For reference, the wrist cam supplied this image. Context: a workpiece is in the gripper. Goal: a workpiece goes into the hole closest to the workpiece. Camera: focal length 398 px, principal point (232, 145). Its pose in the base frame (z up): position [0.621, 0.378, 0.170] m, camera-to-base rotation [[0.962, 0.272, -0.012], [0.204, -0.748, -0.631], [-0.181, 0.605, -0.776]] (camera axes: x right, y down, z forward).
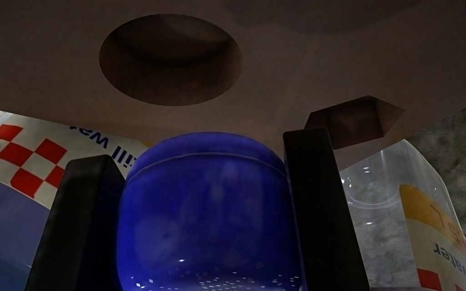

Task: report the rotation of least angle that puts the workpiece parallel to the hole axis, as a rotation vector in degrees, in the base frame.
[8, 3, -2]
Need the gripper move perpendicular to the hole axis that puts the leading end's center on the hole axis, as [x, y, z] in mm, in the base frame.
[-6.1, -5.0, 0.1]
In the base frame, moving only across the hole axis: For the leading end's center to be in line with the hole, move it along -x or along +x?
-x
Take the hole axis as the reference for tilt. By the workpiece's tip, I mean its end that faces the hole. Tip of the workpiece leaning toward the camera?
No
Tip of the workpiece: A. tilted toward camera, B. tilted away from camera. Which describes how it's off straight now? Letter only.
B
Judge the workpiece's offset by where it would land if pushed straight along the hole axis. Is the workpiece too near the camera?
Yes
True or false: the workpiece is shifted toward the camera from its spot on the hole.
True
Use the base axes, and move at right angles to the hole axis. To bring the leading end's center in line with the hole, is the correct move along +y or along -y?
-y
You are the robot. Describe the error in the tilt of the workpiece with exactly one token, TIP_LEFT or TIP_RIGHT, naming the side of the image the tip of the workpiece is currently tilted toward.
TIP_RIGHT
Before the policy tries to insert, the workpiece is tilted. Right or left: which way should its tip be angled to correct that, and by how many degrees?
Left, 1.7 degrees
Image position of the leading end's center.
(208, 176)
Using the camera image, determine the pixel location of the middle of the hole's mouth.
(173, 67)
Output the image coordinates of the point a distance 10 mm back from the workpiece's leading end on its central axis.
(208, 226)
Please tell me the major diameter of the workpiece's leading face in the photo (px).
157
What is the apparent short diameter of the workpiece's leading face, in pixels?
84
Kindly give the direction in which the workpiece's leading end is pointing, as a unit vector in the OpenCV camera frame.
[-0.05, -0.81, 0.59]
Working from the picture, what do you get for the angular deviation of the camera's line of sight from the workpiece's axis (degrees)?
58.3
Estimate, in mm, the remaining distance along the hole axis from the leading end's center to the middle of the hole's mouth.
29.1 mm
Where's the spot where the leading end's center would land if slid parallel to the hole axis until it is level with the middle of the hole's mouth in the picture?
(202, 54)
